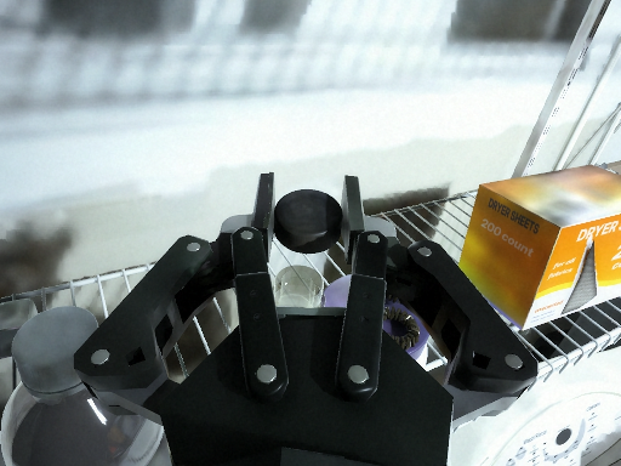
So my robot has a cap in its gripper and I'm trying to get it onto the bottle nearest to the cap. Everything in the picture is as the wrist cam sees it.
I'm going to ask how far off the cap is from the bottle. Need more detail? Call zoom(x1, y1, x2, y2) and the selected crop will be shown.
zoom(250, 180, 400, 330)
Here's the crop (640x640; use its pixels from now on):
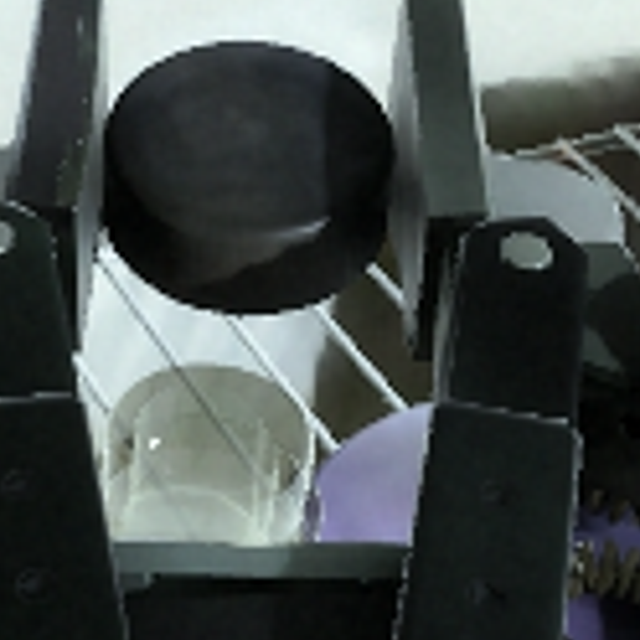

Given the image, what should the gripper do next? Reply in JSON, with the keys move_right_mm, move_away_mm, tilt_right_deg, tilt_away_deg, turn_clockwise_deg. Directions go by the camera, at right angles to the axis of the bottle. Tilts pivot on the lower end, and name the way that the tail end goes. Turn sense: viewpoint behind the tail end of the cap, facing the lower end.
{"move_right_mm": -0.2, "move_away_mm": 2.0, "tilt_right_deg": 4, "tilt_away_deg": 10, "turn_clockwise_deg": 0}

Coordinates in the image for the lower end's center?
x=245, y=209

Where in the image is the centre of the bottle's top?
x=212, y=426

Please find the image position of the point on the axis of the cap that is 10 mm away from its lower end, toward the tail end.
x=249, y=141

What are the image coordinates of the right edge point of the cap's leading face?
x=388, y=223

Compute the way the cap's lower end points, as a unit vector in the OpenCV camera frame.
[-0.04, 0.69, 0.72]

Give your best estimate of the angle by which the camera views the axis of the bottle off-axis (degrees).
47°

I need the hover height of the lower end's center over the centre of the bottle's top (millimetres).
33.2 mm

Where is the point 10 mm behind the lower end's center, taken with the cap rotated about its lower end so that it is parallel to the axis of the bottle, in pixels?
x=256, y=131

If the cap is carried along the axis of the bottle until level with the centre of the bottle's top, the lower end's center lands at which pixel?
x=213, y=438

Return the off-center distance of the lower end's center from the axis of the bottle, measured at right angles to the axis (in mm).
2.0 mm
